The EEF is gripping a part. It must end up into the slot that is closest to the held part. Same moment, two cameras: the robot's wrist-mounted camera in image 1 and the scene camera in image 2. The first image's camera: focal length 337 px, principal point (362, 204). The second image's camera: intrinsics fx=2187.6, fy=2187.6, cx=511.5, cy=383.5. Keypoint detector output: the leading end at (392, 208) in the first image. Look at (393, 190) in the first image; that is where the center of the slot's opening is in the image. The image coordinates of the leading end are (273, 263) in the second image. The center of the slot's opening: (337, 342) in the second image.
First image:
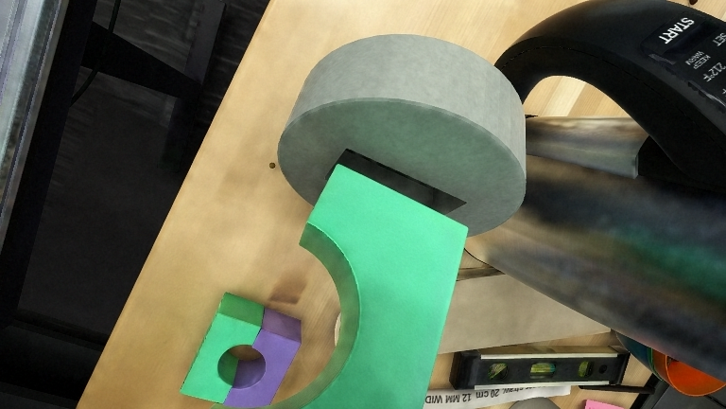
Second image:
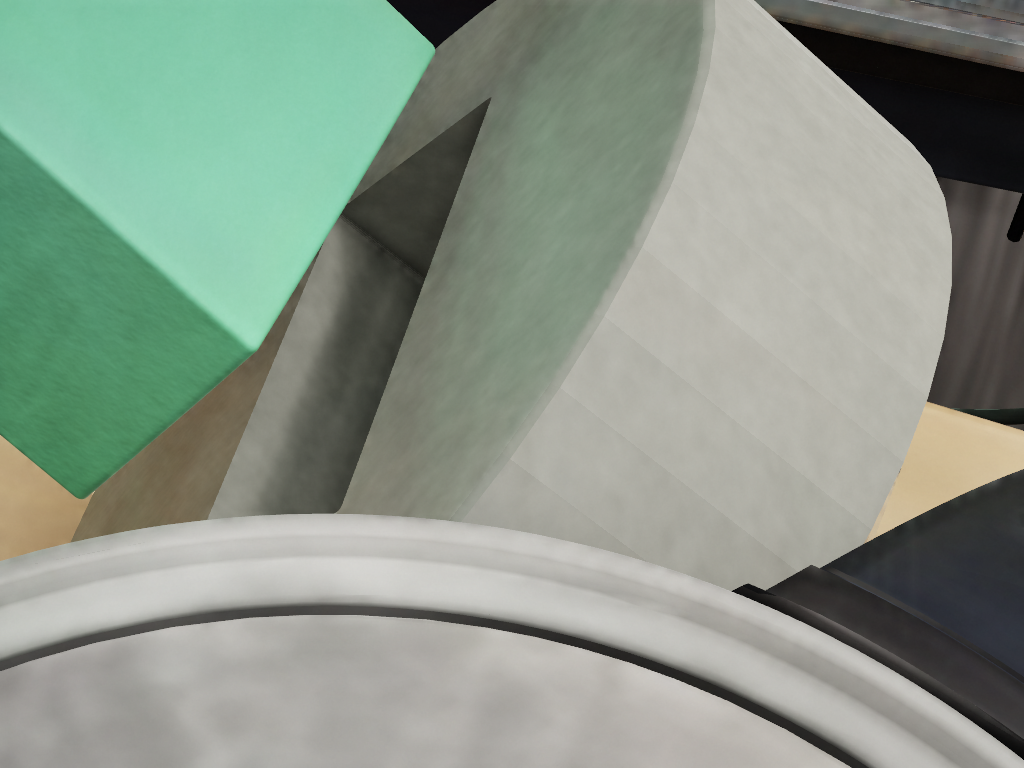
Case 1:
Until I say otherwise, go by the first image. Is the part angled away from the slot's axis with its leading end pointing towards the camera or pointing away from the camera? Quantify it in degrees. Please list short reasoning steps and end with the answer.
Leading end at (392, 208)
50 mm back along its center line: (358, 292)
If it were straight, that would be at (373, 297)
The difference has a component of 0.5 px towards the camera
At about 0.49 px/mm, that's 0.5 / 0.49 = 1.0 mm
Its rear end leans asin(1.0 / 50) = 1° that way, so its leading end points away from the camera
Answer: 1° away
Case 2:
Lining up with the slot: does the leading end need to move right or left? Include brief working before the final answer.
Leading end at (392, 208), slot at (393, 190)
Gap along the axis ≈ 14.4 mm
Pushed straight in, it lands at (396, 187)
Its miss has a component of 2.3 px right
Scale that way ≈ 1.73 px/mm
Offset = 2.3 / 1.73 = 1.3 mm
Answer: Left
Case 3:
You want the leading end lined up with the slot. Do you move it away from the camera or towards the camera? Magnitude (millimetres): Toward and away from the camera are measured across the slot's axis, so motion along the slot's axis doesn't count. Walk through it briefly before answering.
The first image: leading end at (392, 208), slot at (393, 190)
The second image: leading end at (273, 263), slot at (337, 342)
Let g be the gap along the axis, d the offset away from the first image's camera, and s the offset to the right in the first image
s ≈ 1.3 mm
In the first image it looks 10.1 mm out along the axis: 0.85 g + 0.52 d = 10.1
In the second image it looks -3.3 mm across the axis (down is positive): 0.9 d + 0.43 s = -3.3
Solving: g = 14.5 mm, d = -4.3 mm
Answer: 4.3 mm away
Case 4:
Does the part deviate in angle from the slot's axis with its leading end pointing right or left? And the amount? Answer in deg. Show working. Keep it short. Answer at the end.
Leading end at (392, 208)
50 mm back along its center line: (358, 292)
If it were straight, that would be at (373, 297)
The difference has a component of 15.6 px left
At about 2.07 px/mm, that's 15.6 / 2.07 = 7.5 mm
Its rear end leans asin(7.5 / 50) = 9° that way, so its leading end points right
Answer: 9° right
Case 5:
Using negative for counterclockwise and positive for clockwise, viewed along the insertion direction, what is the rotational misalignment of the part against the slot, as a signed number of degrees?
-8°
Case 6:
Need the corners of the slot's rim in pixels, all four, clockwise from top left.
(345, 147), (467, 202), (429, 223), (323, 179)
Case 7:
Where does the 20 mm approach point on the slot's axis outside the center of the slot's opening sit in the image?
(387, 220)
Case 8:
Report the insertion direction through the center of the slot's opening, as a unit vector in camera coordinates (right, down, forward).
[0.22, -0.86, 0.47]
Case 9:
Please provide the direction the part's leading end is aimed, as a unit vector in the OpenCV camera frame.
[0.36, -0.81, 0.47]
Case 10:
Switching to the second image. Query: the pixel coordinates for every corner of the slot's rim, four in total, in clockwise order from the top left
(336, 212), (494, 92), (340, 509), (167, 613)
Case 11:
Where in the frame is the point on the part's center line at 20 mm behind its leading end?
(157, 159)
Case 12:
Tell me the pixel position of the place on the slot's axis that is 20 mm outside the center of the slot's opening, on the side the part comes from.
(220, 254)
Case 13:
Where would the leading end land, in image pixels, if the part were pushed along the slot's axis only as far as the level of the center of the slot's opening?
(358, 326)
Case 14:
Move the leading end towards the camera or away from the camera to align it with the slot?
Away
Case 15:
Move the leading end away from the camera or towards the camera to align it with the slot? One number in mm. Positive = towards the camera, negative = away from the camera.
-3.0
